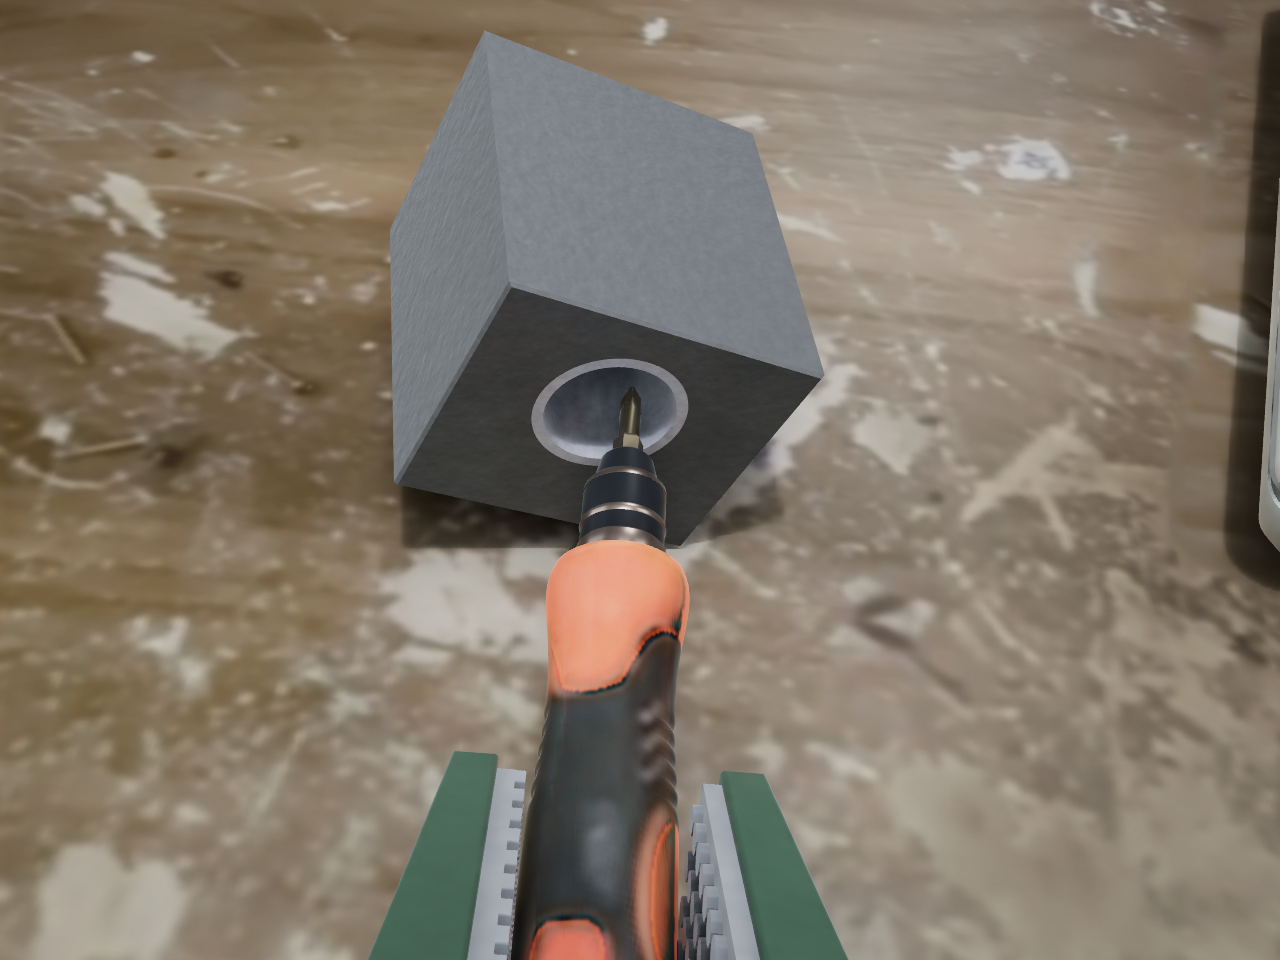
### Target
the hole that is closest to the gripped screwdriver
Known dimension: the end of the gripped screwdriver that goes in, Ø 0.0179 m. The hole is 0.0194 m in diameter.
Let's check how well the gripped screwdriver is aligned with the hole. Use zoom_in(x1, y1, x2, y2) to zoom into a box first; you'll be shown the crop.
zoom_in(360, 250, 980, 870)
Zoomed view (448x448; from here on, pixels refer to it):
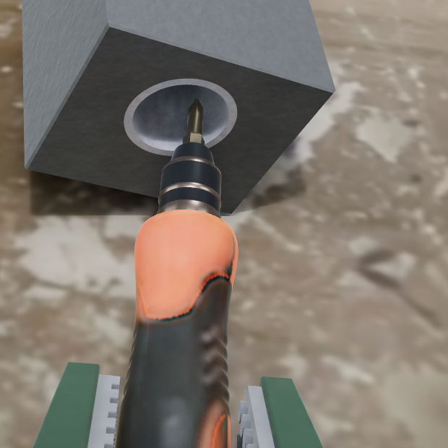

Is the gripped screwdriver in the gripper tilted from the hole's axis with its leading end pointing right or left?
right

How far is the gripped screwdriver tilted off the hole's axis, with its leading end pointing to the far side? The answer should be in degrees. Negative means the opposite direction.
-2

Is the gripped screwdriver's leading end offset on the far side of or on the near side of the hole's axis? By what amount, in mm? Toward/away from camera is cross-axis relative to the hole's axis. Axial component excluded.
5.2 mm to the near side

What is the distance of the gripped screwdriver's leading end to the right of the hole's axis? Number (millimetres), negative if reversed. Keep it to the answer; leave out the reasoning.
+3.7
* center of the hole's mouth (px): (180, 118)
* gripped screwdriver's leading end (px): (196, 99)
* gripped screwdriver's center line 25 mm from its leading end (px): (189, 205)
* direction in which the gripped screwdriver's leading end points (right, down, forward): [0.05, -0.80, 0.60]

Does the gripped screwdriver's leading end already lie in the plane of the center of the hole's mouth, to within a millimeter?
yes
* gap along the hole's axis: 0.4 mm
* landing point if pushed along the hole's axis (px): (196, 98)
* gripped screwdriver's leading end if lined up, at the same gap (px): (181, 120)
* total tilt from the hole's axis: 10°
